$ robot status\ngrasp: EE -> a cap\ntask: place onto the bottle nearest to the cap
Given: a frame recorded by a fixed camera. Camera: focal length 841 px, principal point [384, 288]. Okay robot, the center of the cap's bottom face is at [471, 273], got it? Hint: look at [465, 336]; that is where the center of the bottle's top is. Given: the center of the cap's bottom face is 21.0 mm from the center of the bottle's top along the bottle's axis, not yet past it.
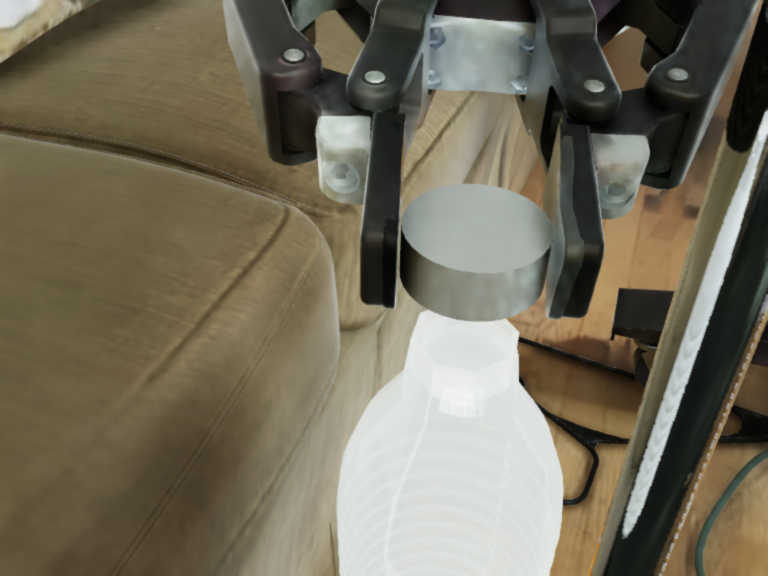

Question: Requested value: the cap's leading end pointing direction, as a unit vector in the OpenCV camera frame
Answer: [-0.02, 0.76, 0.64]
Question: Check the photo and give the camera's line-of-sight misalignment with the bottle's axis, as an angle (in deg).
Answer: 46 degrees
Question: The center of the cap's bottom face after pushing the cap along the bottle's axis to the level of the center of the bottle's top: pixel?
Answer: [464, 345]
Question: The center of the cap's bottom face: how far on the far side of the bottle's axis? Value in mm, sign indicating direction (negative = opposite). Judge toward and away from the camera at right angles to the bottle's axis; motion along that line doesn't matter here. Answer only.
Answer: -3.0
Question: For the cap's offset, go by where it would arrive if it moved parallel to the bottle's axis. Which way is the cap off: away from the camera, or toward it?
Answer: toward
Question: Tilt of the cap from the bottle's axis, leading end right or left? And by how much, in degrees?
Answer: 0 degrees
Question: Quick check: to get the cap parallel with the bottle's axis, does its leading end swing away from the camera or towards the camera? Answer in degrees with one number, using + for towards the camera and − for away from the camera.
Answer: -1
